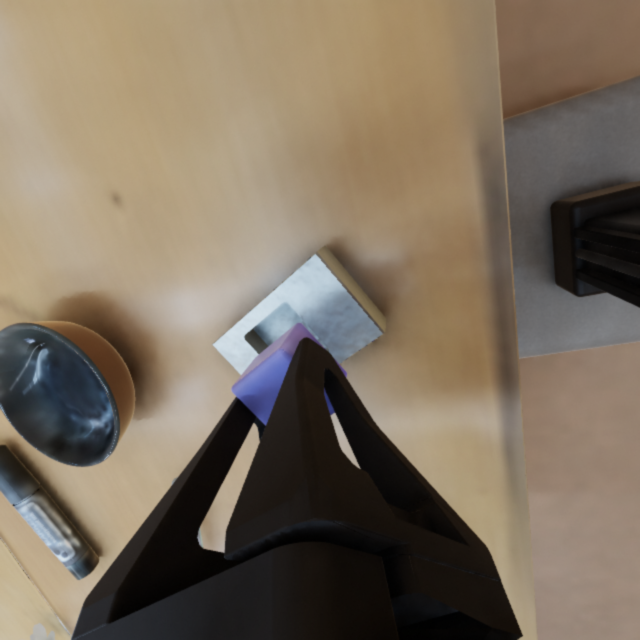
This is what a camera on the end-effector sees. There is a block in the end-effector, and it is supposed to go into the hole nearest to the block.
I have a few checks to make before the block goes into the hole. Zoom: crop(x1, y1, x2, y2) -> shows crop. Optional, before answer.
crop(240, 270, 450, 480)
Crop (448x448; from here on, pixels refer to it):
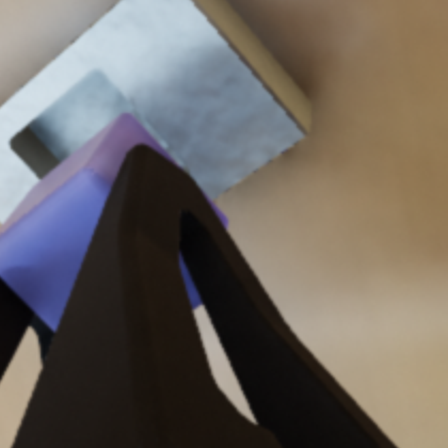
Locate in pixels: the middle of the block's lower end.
(129, 203)
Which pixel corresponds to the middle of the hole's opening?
(97, 158)
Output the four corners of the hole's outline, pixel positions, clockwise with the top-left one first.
(5, 142), (97, 64), (194, 175), (98, 243)
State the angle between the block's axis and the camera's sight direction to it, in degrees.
32
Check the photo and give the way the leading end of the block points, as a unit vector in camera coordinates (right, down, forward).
[0.19, -0.35, 0.92]
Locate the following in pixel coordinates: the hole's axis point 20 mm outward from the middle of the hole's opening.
(67, 201)
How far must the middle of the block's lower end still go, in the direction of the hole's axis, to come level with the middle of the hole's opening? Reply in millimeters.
15.8 mm
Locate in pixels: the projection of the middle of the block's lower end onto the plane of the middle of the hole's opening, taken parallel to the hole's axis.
(148, 168)
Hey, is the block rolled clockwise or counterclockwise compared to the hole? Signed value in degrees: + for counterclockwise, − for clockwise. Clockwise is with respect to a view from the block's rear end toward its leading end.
1
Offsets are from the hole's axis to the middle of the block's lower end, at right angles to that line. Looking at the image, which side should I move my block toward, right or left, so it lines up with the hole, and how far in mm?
Left, 11.4 mm
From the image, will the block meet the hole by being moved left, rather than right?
Yes
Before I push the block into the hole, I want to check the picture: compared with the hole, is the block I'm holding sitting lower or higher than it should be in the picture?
lower
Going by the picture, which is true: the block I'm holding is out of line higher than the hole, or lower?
lower
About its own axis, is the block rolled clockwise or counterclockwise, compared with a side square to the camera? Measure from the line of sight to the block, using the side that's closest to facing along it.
clockwise
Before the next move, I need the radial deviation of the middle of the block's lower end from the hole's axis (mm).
11.5
